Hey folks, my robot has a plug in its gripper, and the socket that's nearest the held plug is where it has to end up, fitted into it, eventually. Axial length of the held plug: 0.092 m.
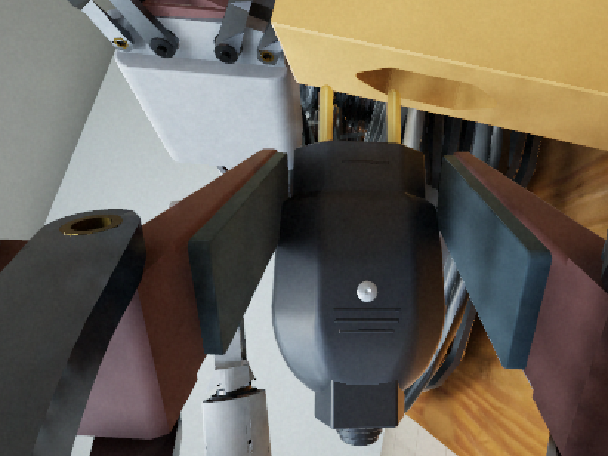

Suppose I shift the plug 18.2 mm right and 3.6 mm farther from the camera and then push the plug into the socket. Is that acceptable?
No. Tilt the plug's rear end 12.9 degrees left and 7.9 degrees farther from the camera, pivoting on its leading end. Then make that move, and push it straight in.
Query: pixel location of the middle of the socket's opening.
(425, 90)
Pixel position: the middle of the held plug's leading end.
(360, 88)
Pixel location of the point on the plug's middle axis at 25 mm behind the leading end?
(359, 175)
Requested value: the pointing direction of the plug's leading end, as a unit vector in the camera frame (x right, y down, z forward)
[0.01, -0.99, 0.13]
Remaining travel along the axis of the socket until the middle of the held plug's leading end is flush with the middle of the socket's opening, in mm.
4.6 mm
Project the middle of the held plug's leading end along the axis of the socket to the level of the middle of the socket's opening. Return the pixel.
(364, 72)
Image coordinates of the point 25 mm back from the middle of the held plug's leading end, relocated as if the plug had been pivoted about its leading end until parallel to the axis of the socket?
(339, 175)
